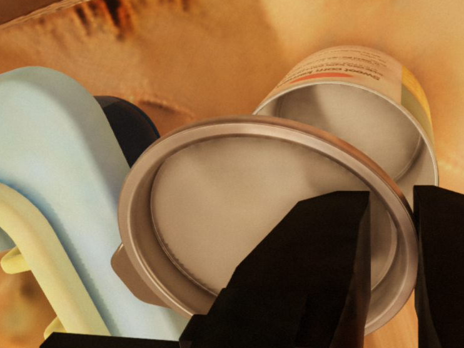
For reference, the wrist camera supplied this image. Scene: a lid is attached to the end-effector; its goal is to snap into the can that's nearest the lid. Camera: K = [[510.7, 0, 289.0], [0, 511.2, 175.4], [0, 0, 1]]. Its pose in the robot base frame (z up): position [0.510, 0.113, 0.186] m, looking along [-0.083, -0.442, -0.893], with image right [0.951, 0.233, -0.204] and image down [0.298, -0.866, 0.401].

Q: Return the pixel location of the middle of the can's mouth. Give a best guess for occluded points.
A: (330, 183)

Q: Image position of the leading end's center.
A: (271, 226)

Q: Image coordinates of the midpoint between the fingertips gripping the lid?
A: (393, 239)

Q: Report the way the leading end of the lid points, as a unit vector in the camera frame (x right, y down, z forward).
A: [0.18, -0.57, 0.80]

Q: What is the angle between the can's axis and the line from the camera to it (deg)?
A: 25.7°

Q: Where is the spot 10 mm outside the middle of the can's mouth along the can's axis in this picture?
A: (325, 198)

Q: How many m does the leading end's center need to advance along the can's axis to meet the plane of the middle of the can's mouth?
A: 0.0387 m

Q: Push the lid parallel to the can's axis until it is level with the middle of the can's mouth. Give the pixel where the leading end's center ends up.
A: (303, 159)

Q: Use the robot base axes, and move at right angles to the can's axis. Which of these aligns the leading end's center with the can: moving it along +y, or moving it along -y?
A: -y

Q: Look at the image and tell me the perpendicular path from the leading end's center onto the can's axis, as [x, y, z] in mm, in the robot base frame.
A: [9.2, -4.5, 0.0]

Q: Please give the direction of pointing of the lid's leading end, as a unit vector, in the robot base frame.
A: [-0.07, 0.18, -0.98]

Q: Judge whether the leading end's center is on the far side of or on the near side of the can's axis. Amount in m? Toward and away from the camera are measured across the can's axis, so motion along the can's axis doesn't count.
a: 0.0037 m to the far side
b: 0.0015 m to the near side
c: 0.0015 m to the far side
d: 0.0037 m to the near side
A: d

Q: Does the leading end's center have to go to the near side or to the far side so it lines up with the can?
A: far side

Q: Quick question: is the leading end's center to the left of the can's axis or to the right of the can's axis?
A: left

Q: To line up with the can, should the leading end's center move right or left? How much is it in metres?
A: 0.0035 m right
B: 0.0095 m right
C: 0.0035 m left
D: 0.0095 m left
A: B

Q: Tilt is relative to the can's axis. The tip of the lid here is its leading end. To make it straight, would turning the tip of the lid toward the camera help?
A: No

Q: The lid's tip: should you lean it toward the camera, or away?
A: away

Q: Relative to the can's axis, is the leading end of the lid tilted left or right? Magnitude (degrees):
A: left, 4.8°

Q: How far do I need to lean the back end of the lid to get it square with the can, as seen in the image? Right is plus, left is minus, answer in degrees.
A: -4.8°
